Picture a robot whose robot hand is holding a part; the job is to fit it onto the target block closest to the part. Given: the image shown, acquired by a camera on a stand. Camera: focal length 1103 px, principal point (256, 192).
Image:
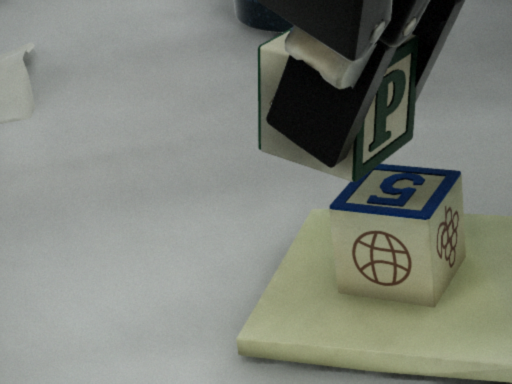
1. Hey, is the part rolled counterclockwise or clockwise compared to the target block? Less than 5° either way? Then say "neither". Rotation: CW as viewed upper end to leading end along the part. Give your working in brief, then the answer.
Across its leading end, its midline runs from (290, 130) to (385, 160)
Matched to the target block, that would run from (285, 134) to (389, 156)
So it's rolled about 10° clockwise
=> Clockwise
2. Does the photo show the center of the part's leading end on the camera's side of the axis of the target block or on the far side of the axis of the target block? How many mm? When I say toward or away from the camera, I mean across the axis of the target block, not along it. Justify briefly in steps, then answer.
Leading end at (336, 145), target block at (395, 188)
Gap along the axis ≈ 22.6 mm
Pushed straight on, it lands at (344, 220)
Its miss has a component of 27.7 px towards the camera
Scale that way ≈ 1.63 px/mm
Offset = 27.7 / 1.63 = 17.0 mm
=> 17.0 mm to the camera's side
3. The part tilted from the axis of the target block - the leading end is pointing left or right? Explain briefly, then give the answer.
Leading end at (336, 145)
10 mm back along its center line: (337, 110)
If it were straight, that would be at (332, 109)
The difference has a component of 4.8 px right
At about 3.88 px/mm, that's 4.8 / 3.88 = 1.2 mm
Its upper end leans asin(1.2 / 10) = 7° that way, so its leading end points left
=> Left
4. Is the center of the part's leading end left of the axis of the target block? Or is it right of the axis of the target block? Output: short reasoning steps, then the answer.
Leading end at (336, 145), target block at (395, 188)
Gap along the axis ≈ 22.6 mm
Pushed straight on, it lands at (344, 220)
Its miss has a component of 54.4 px left
Scale that way ≈ 3.62 px/mm
Offset = 54.4 / 3.62 = 15.0 mm
=> Left
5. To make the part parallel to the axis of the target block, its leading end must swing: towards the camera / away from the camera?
Towards
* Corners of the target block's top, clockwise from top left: (366, 162), (462, 170), (429, 217), (327, 206)
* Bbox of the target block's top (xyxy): [327, 162, 462, 217]
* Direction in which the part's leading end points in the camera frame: [0.01, 0.86, 0.50]
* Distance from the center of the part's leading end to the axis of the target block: 22.6 mm
